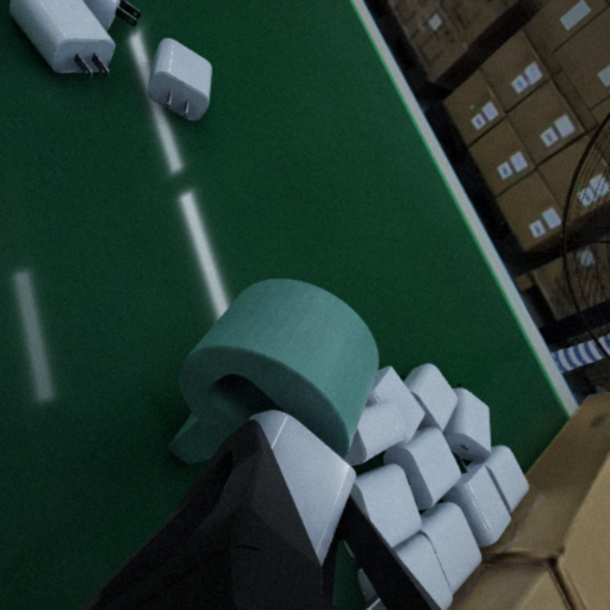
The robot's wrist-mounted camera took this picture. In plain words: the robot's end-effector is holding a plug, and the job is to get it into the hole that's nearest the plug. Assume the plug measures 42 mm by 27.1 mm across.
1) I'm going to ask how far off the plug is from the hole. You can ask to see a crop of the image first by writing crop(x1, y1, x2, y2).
crop(110, 230, 490, 610)
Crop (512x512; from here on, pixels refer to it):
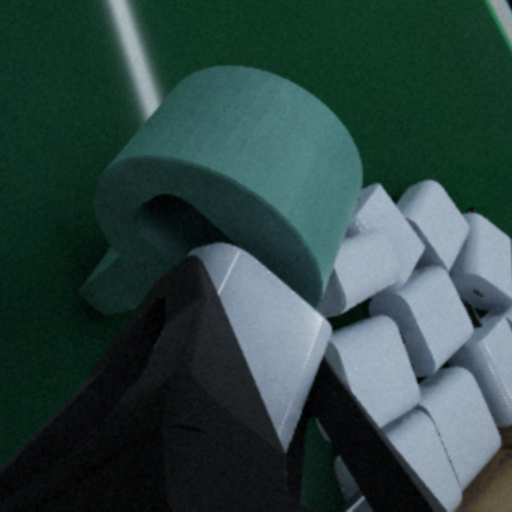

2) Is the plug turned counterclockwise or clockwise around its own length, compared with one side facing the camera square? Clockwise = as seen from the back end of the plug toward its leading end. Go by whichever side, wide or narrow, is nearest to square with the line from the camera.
clockwise

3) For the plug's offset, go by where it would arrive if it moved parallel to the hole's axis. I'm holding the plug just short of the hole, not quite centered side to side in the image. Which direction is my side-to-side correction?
Leftward.

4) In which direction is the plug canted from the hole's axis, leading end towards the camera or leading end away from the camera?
towards

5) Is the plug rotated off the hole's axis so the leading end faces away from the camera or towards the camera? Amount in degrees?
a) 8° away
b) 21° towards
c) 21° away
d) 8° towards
d

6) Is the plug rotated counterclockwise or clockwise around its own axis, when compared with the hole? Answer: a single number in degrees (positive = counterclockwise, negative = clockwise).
-3
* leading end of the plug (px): (260, 290)
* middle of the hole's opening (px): (201, 252)
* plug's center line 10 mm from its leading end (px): (244, 323)
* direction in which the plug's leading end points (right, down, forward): [0.42, -0.67, 0.61]
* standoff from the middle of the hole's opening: 4.0 mm
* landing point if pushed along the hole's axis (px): (266, 278)
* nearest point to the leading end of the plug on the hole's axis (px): (194, 264)
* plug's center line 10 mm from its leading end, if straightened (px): (246, 321)
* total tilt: 8°
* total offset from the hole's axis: 20.0 mm
